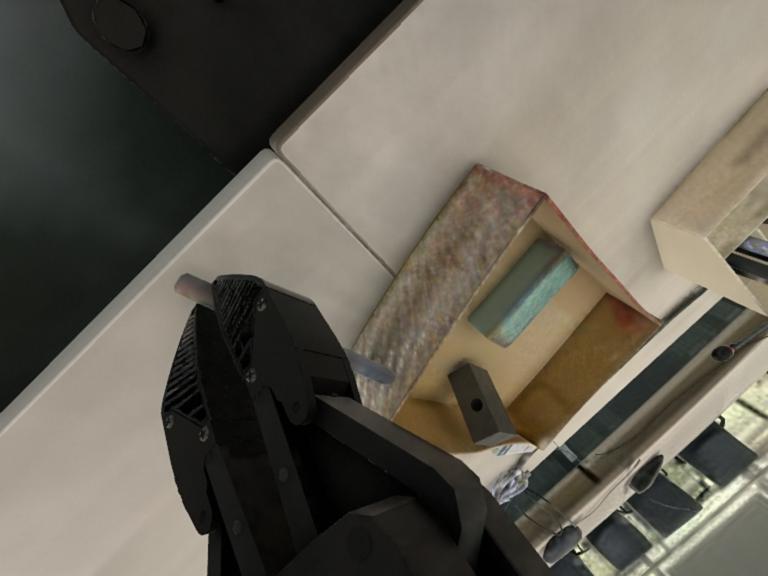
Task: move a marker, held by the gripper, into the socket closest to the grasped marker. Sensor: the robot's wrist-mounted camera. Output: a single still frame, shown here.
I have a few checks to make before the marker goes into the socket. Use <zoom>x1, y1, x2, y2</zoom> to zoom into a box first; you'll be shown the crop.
<zoom>300, 300, 530, 530</zoom>
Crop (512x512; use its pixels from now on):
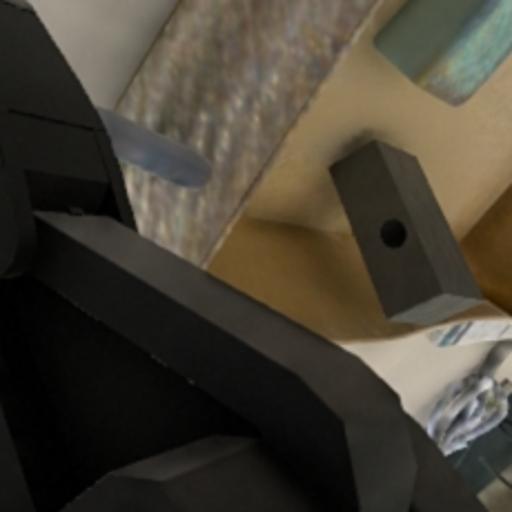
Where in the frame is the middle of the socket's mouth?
(393, 233)
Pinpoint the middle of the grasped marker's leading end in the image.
(201, 175)
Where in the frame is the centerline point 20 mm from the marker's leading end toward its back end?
(157, 155)
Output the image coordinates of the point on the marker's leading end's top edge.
(206, 158)
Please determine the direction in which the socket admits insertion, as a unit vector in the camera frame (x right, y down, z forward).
[0.67, 0.36, 0.65]
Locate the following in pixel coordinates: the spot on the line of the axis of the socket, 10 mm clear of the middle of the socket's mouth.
(382, 230)
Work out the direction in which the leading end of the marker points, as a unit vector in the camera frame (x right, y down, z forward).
[0.68, 0.46, 0.57]
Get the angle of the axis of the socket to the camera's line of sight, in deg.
28
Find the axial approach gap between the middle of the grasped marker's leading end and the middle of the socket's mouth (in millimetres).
142.1
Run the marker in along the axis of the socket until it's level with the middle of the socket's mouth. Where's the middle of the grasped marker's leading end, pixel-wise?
(408, 233)
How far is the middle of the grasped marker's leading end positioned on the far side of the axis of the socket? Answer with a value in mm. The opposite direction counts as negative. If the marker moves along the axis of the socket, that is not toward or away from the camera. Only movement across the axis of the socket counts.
-7.1
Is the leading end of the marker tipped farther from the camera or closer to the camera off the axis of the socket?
Closer
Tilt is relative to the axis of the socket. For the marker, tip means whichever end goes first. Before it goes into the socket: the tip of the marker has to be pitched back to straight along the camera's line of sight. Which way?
Away from the lens
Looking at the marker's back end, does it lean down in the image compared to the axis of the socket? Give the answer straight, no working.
No
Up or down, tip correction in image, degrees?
Up 6°
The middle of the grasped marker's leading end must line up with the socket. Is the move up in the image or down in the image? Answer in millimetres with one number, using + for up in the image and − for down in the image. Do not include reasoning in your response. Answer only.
-1.9
